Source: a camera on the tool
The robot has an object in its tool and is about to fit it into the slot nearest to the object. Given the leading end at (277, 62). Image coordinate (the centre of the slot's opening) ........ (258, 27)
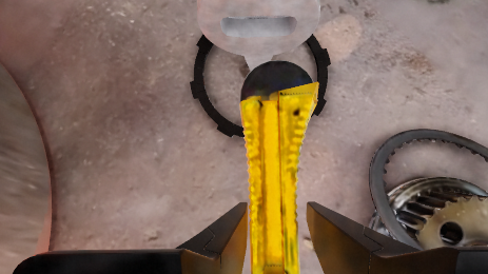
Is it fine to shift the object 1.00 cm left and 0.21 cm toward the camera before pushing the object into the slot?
Not yet. Swing the object's tail end 3.8 degrees away from the camera, pivoting on its leading end. Then make that move, and slide it straight in.
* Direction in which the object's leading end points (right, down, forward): [-0.01, -0.99, 0.16]
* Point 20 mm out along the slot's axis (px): (259, 60)
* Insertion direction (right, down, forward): [-0.02, -1.00, 0.09]
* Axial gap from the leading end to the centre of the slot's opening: 2.08 cm
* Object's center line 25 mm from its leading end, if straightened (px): (278, 105)
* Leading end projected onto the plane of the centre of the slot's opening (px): (275, 28)
